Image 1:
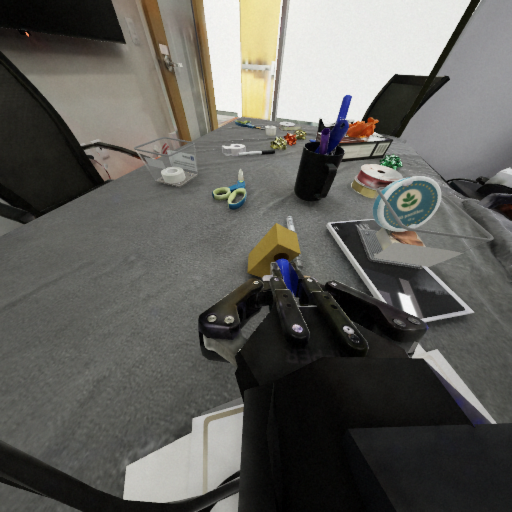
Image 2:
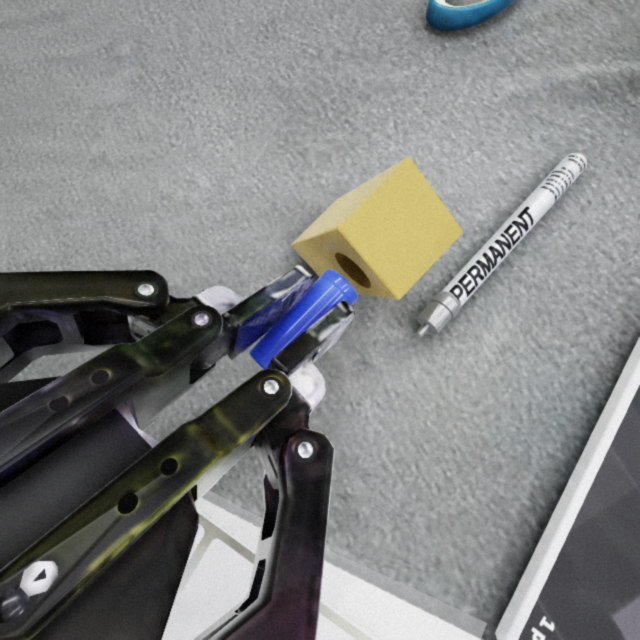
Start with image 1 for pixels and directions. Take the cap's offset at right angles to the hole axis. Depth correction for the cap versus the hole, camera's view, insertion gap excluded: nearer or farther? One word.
nearer
